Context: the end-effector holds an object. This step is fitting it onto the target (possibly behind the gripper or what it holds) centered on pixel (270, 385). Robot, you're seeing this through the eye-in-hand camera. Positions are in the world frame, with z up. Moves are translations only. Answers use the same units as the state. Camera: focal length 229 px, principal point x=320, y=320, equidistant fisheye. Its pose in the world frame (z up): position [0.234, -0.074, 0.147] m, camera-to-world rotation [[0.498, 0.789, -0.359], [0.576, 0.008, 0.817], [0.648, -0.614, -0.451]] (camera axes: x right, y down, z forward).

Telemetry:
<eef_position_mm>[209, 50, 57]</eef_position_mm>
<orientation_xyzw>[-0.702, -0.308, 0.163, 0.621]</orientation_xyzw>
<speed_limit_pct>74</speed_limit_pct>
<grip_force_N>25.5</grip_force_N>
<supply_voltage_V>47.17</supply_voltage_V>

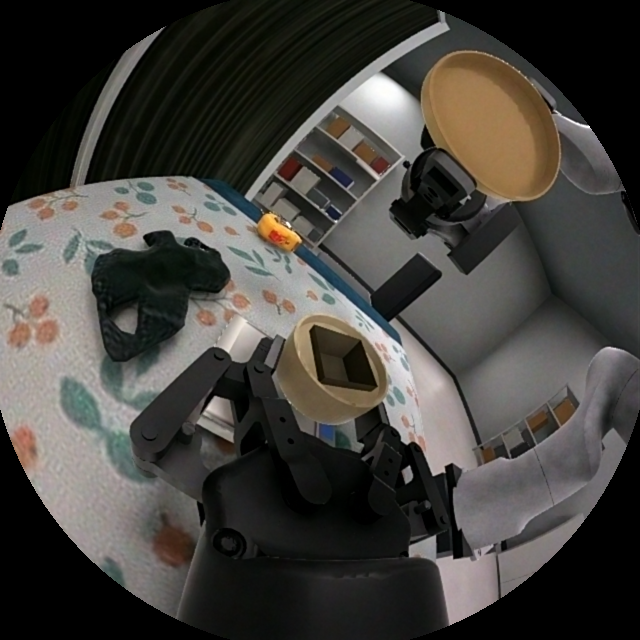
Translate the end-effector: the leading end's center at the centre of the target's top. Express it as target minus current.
[-18, -6, -39]
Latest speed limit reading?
74%
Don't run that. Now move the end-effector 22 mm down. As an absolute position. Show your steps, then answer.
Now at [209, 50, 57]
Move by [0, 0, -22]
x: 209 + 0 = 209
y: 50 + 0 = 50
z: 57 - 22 = 35
Final answer: [209, 50, 35]
